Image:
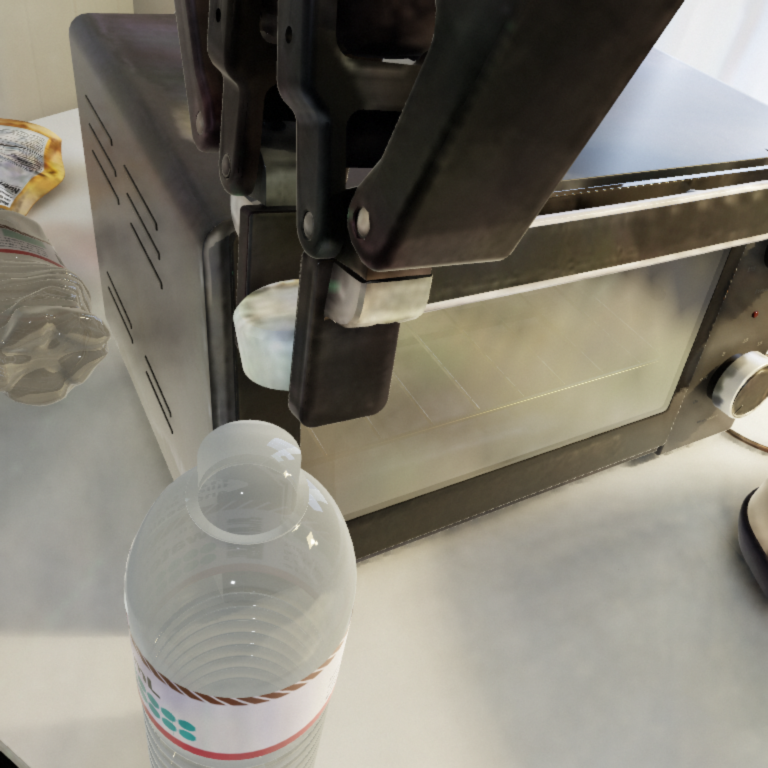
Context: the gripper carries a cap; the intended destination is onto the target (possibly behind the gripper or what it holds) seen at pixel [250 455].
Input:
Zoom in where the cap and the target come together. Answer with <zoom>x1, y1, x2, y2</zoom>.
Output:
<zoom>90, 290, 370, 570</zoom>
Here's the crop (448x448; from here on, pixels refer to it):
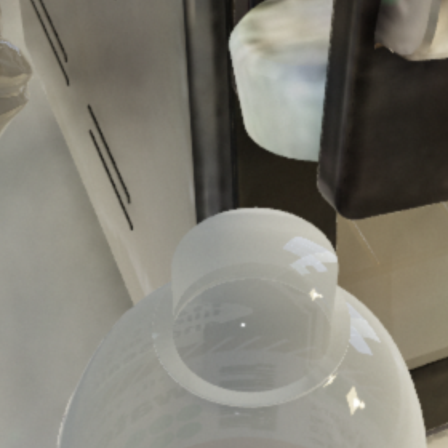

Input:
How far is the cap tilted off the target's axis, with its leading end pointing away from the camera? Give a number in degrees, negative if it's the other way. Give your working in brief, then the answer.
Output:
If it were straight, the cap would be seen about 50° from end-on
It's seen about 58° from end-on
Its tail end leans 58 - 50 = 8° farther from the camera, so its leading end points closer to the camera
Answer: -8

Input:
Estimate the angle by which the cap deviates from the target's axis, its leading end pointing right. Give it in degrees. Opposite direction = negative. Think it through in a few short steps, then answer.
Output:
Leading end at (338, 107)
10 mm back along its center line: (330, 46)
If it were straight, that would be at (344, 52)
The difference has a component of 14.2 px left
At about 7.25 px/mm, that's 14.2 / 7.25 = 2.0 mm
Its tail end leans asin(2.0 / 10) = 12° that way, so its leading end points right
Answer: 12

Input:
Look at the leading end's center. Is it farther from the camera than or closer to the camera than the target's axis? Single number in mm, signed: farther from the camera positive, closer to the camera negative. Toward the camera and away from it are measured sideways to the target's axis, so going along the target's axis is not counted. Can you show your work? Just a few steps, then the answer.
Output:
Leading end at (338, 107), target at (256, 265)
Gap along the axis ≈ 20.5 mm
Pushed straight on, it lands at (328, 208)
Its miss has a component of 61.4 px farther from the camera
Scale that way ≈ 4.79 px/mm
Offset = 61.4 / 4.79 = 12.8 mm
Answer: 12.8

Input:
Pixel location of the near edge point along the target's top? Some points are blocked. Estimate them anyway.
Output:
(249, 330)

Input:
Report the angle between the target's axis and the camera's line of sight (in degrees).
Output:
42°

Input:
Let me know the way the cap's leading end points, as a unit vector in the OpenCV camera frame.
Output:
[0.05, 0.82, 0.57]

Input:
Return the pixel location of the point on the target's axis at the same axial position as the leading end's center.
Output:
(260, 162)
